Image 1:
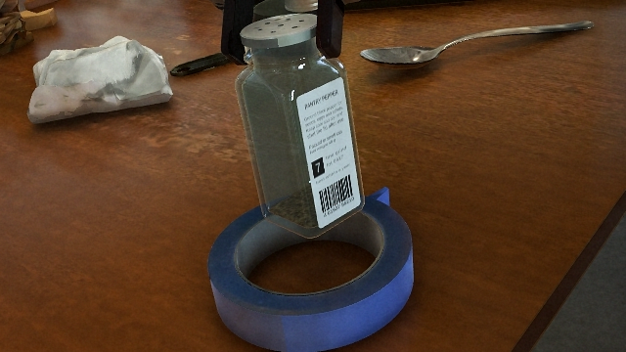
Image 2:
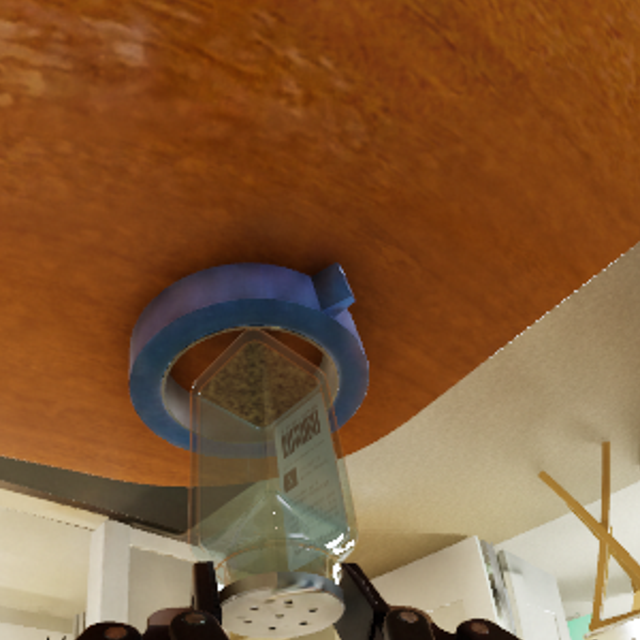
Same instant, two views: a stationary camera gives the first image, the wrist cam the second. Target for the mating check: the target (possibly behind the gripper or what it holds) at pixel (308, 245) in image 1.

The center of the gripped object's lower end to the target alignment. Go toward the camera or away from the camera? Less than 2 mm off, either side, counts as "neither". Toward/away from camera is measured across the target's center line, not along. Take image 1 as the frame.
toward

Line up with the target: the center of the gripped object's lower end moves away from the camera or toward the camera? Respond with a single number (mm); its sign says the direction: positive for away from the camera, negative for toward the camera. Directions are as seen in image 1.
-16.5

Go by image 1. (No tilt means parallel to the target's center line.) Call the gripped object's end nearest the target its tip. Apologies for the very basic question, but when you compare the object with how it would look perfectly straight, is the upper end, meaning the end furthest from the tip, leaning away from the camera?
Yes

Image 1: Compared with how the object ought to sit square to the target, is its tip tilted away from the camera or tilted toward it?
Toward it

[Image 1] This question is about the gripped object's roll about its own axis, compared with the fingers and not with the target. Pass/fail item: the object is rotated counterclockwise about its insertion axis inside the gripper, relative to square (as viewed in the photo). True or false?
False

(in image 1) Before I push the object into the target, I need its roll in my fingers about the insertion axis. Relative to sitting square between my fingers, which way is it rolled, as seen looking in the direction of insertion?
Clockwise

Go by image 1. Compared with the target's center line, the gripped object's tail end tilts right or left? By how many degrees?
0°

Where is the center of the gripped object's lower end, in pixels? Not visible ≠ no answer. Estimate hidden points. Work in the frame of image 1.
[314, 213]

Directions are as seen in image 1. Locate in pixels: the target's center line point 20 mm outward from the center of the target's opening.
[302, 214]

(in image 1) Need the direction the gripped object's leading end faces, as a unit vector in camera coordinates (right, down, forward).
[0.16, 0.88, 0.44]

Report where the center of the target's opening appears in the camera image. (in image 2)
[250, 392]

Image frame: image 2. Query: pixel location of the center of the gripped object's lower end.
[258, 378]

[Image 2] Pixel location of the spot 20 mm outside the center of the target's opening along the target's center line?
[254, 426]

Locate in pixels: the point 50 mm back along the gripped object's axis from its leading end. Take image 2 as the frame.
[266, 470]

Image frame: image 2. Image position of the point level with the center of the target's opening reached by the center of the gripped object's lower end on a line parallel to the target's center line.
[256, 364]

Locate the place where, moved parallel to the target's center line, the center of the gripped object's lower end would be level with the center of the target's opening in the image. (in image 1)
[316, 226]

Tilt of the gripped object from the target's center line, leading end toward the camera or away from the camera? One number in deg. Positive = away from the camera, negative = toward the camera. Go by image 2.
5

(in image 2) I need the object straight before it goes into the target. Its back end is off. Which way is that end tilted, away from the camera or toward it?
Toward the camera.
